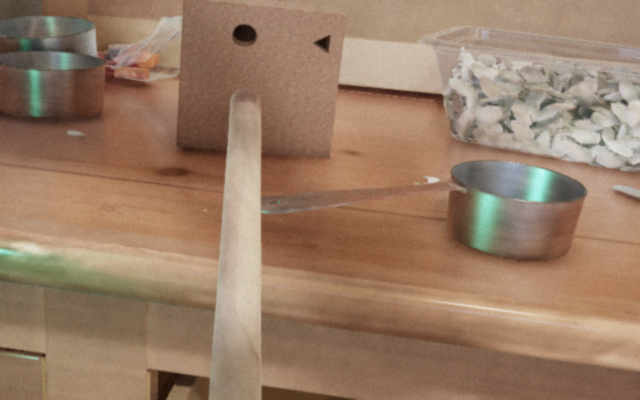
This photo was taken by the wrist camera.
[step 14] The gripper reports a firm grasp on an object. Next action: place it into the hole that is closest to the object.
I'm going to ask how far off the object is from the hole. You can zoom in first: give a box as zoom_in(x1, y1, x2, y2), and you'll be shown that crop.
zoom_in(160, 0, 330, 170)
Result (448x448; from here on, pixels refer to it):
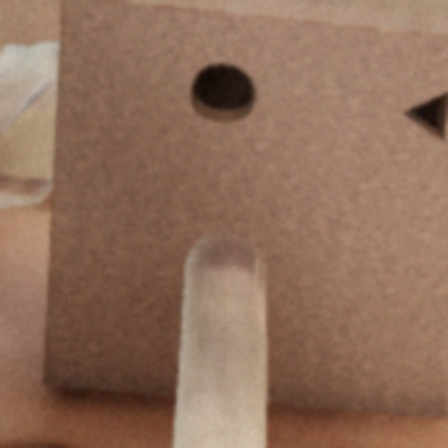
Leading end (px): (225, 258)
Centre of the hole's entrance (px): (222, 95)
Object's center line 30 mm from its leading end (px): (222, 366)
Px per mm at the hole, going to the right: 4.7
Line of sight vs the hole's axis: 7°
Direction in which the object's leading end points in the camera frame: [-0.06, -0.59, 0.81]

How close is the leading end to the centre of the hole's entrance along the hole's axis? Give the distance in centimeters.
Can't tell exactly from nearly end-on: roughly 11.7 to 16.2 cm. A side view would settle it.
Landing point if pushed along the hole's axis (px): (236, 116)
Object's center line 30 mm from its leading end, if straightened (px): (221, 305)

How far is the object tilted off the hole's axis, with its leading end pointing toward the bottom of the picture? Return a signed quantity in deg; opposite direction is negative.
-17

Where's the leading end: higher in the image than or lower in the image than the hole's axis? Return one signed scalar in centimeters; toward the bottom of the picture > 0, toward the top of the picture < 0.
0.5

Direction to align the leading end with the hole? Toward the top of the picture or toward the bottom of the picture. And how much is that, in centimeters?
Up, 0.5 cm

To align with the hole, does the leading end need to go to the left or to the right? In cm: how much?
Left, 0.3 cm

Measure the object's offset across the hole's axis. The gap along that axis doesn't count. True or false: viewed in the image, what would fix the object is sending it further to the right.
False
